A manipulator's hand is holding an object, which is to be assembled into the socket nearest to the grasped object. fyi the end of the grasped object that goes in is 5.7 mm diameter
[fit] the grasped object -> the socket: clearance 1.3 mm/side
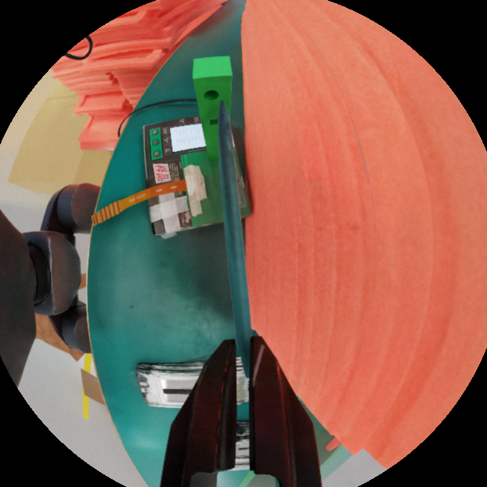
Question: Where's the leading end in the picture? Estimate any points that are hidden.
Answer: (222, 100)
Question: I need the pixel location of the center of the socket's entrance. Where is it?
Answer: (211, 95)
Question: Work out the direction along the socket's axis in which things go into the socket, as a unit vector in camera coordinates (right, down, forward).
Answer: [-0.10, -0.99, -0.05]
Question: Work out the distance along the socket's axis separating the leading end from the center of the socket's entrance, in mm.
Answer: 6.4 mm
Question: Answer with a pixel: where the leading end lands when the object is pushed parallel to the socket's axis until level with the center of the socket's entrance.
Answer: (221, 93)
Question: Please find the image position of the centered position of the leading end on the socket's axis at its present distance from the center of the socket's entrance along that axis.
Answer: (211, 102)
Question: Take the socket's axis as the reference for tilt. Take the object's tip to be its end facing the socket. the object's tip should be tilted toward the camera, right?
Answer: yes
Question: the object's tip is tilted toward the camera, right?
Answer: no
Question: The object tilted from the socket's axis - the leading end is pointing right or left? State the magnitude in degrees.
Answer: Right, 0.5°
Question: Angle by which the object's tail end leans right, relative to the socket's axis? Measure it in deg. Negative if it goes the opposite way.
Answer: -0.5
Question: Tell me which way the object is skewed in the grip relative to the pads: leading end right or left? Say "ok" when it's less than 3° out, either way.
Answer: ok
